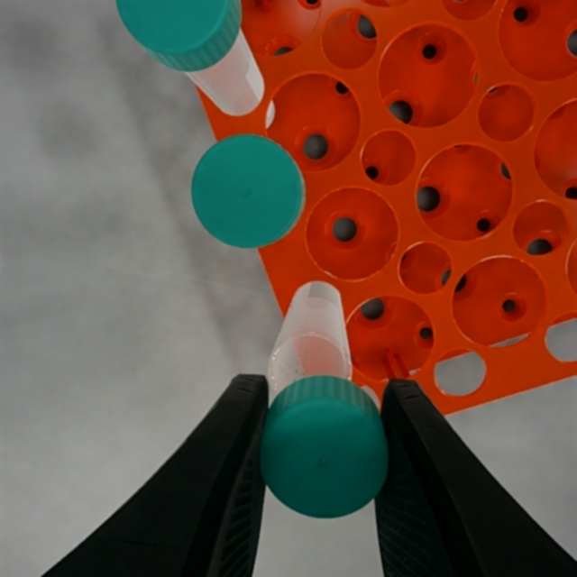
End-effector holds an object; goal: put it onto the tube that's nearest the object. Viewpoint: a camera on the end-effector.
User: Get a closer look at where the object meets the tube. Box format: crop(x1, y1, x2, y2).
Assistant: crop(210, 290, 450, 530)
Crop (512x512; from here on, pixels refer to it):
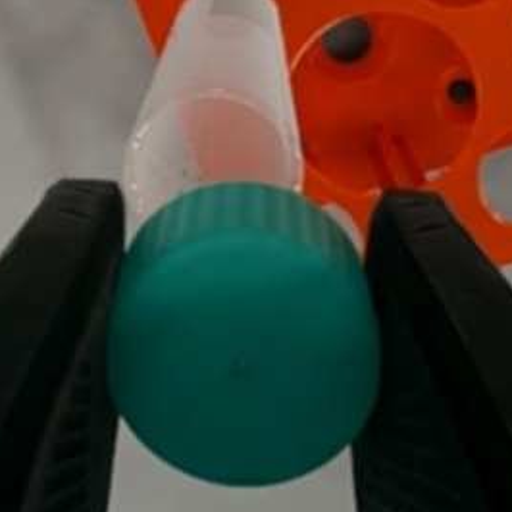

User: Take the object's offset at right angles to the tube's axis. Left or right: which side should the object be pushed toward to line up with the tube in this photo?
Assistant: left

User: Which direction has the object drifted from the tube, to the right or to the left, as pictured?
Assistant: It has drifted to the right.

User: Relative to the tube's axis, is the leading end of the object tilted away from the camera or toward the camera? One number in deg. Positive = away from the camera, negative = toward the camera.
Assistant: -0.1

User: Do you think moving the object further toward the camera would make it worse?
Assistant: No

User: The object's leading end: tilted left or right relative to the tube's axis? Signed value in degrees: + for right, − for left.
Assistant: 0.2
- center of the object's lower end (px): (242, 299)
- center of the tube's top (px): (212, 172)
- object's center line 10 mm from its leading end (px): (241, 361)
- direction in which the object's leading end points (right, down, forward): [0.08, -0.16, 0.98]
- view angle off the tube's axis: 19.4°
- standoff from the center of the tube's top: 8.4 mm
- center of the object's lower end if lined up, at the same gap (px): (209, 206)
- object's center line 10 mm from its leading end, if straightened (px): (241, 361)
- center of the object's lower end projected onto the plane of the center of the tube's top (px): (242, 258)
